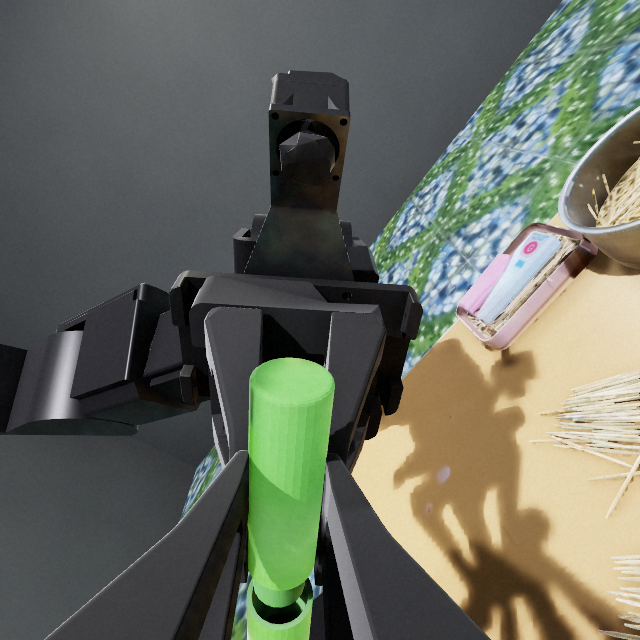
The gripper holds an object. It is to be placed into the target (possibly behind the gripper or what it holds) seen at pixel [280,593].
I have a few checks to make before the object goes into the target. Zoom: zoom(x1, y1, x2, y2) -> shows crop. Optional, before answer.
zoom(170, 410, 400, 640)
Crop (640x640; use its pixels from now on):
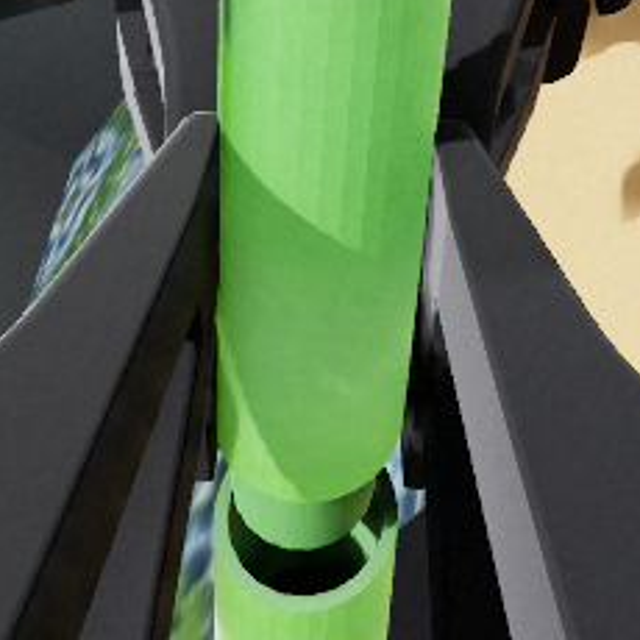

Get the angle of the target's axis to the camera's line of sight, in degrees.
31.8°

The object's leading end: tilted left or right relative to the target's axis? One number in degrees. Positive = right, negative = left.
-0.9

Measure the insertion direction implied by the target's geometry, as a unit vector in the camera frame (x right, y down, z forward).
[-0.07, 0.91, 0.42]

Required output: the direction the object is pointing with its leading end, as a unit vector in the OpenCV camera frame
[-0.08, 0.91, 0.40]

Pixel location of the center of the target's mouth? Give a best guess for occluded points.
(306, 511)

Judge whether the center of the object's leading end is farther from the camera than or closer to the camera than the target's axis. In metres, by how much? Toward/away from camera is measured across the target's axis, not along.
Farther, 0.0018 m

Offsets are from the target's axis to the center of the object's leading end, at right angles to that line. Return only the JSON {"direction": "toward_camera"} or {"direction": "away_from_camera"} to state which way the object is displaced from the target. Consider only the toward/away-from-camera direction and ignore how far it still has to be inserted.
{"direction": "away_from_camera"}

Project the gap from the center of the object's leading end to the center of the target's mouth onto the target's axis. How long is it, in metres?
0.0028 m

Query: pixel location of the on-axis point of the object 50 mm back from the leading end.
(329, 91)

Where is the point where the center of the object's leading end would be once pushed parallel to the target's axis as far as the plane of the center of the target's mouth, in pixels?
(303, 493)

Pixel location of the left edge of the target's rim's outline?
(226, 511)

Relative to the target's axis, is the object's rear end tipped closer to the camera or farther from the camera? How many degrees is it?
Farther, 1.0°

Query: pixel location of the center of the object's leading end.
(304, 476)

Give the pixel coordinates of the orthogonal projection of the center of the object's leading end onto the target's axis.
(306, 494)
